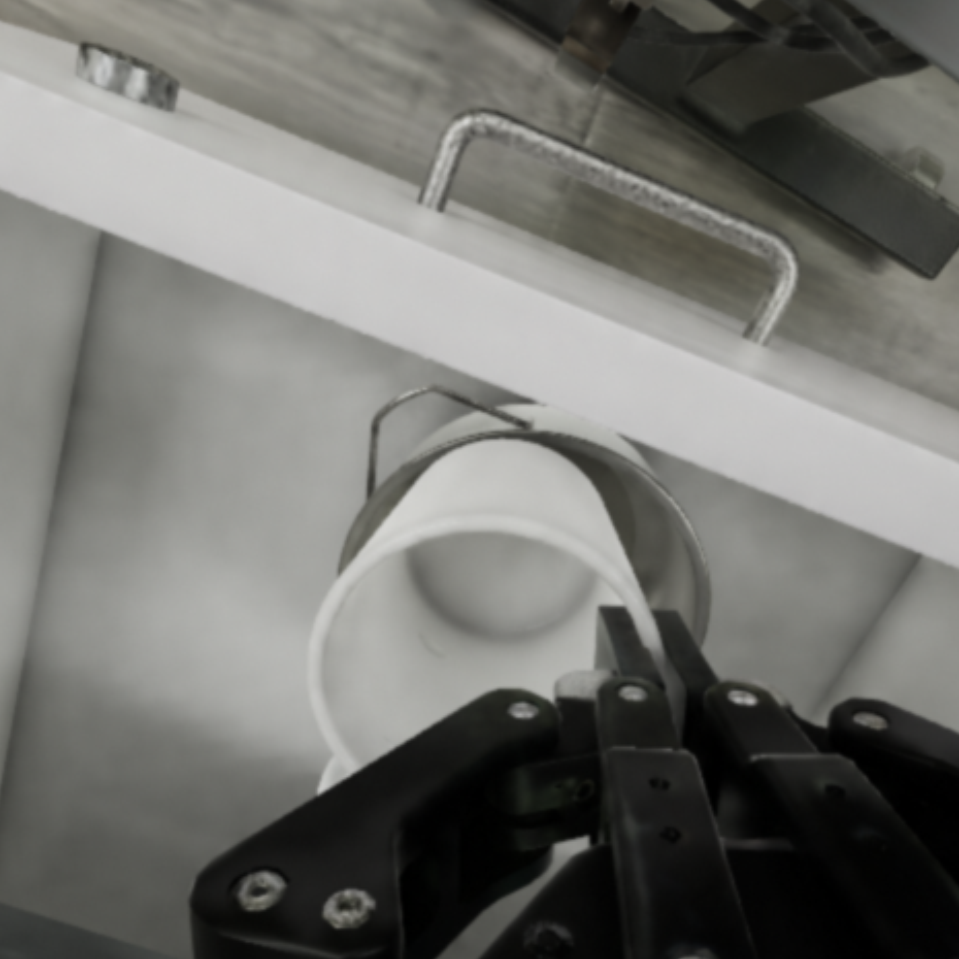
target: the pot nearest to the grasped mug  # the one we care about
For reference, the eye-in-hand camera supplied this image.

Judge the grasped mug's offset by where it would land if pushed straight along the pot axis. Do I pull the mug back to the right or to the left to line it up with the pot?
right
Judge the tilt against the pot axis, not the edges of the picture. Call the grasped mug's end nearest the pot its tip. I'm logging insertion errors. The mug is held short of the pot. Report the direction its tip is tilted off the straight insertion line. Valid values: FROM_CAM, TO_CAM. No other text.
FROM_CAM
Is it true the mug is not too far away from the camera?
Yes
